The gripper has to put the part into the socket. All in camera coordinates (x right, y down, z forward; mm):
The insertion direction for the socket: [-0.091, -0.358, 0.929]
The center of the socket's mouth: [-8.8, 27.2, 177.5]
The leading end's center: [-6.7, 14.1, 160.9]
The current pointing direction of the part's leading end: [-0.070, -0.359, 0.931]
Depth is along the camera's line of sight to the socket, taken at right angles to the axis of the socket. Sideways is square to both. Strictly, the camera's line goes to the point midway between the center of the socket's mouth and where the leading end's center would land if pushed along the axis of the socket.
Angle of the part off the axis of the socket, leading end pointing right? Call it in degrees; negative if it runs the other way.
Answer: 1
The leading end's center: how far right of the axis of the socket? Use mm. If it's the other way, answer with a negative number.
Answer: 2.5
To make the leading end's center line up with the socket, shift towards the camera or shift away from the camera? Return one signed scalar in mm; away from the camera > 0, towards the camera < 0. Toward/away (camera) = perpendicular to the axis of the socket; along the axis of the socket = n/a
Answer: 18.0
